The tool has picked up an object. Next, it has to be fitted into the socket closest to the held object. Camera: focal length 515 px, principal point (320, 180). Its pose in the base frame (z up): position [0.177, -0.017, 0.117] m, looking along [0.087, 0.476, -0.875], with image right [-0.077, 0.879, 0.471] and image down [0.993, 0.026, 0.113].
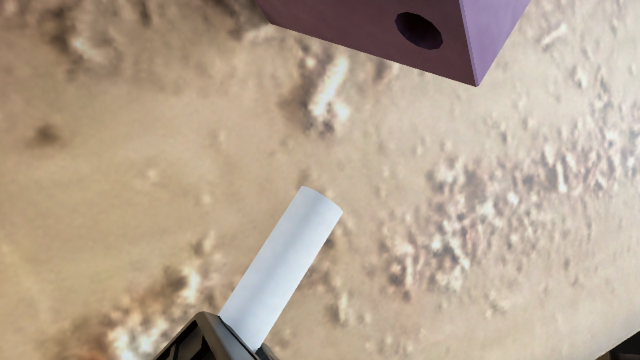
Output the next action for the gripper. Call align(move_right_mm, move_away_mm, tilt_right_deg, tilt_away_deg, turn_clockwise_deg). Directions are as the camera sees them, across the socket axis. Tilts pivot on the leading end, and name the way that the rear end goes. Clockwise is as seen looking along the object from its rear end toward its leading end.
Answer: align(-1.8, 0.5, 0, 2, 0)
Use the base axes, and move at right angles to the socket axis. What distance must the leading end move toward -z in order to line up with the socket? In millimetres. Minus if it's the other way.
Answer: 1.3
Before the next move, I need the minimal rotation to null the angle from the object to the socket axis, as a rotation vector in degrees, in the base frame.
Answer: [1, 2, 1]
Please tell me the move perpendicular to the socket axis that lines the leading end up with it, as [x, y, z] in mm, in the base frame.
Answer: [-0.7, -1.1, -1.3]
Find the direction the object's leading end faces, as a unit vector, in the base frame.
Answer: [-0.84, 0.55, -0.04]
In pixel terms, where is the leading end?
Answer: (321, 200)
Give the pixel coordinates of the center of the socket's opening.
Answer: (418, 31)
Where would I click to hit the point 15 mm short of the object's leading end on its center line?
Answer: (270, 281)
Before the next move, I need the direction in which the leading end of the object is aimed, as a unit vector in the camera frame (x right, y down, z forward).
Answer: [0.53, -0.82, 0.22]
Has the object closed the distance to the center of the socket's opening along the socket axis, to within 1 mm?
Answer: no
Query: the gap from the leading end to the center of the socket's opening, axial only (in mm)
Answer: 33.9
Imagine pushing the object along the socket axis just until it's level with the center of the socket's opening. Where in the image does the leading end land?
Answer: (428, 35)
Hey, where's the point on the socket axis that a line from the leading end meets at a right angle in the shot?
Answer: (312, 194)
